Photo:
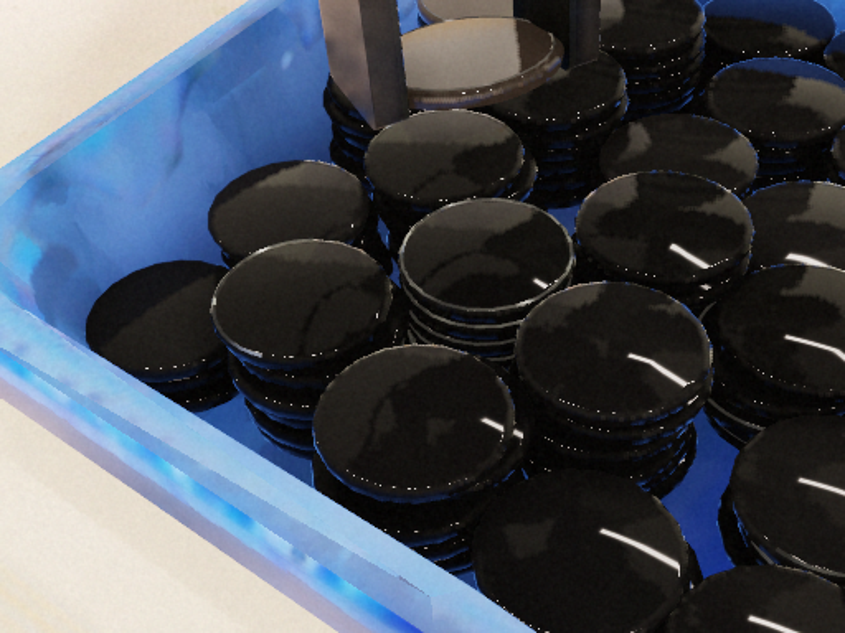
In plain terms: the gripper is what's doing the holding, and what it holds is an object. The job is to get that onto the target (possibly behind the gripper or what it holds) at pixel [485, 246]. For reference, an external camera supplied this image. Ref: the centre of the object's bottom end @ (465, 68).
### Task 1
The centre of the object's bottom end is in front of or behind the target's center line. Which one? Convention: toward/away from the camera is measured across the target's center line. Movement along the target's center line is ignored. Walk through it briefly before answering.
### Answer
Leading end at (465, 68), target at (485, 246)
Gap along the axis ≈ 39.4 mm
Pushed straight on, it lands at (473, 231)
Its miss has a component of 15.7 px away from the viewer
Scale that way ≈ 3.09 px/mm
Offset = 15.7 / 3.09 = 5.1 mm
So: behind

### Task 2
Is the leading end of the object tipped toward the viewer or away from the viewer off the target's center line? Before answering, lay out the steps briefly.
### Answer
If it were straight, the object would be seen about 58° from end-on
It's seen about 67° from end-on
Its back end leans 67 - 58 = 9° away from the viewer, so its leading end points toward the viewer
So: toward

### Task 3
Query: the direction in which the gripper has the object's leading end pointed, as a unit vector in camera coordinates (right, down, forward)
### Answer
[0.14, 0.82, 0.56]

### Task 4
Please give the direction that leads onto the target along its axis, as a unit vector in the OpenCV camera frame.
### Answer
[0.07, 0.72, 0.69]
